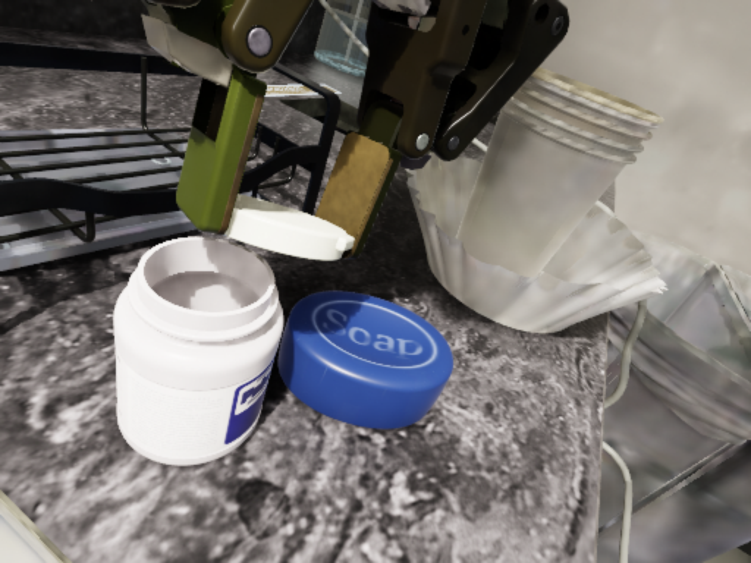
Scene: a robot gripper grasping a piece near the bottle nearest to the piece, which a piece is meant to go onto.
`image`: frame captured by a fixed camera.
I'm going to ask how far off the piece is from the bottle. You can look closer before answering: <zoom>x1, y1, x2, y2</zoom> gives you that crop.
<zoom>60, 90, 450, 480</zoom>
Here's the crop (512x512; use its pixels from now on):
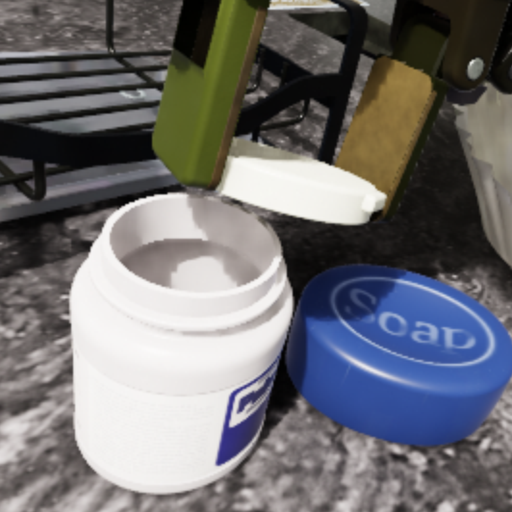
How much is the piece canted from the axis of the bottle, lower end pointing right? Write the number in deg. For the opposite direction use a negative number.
-5
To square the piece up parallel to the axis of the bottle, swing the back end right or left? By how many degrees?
5° left
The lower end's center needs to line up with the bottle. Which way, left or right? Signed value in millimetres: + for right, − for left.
-15.4
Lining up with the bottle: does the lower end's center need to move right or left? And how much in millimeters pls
15.4 mm left
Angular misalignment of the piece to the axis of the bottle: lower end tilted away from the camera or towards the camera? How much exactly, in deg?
21° towards
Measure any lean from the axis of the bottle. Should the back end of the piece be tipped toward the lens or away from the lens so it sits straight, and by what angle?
Toward the lens, 21°
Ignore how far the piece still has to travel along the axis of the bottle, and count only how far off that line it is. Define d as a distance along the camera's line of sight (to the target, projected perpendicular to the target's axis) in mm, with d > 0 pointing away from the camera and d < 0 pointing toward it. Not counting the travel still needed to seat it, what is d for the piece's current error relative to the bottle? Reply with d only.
7.4
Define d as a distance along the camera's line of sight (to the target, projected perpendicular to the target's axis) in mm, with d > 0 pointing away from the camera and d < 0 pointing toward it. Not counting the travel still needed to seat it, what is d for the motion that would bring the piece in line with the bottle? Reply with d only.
-7.4
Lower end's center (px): [278, 192]
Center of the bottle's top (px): [197, 240]
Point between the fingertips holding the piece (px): [277, 194]
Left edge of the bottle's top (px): [103, 225]
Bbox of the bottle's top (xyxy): [101, 193, 282, 297]
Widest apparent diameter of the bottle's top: 181 px
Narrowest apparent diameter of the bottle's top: 104 px
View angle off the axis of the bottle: 53°
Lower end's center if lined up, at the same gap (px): [202, 197]
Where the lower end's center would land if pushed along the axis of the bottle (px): [270, 232]
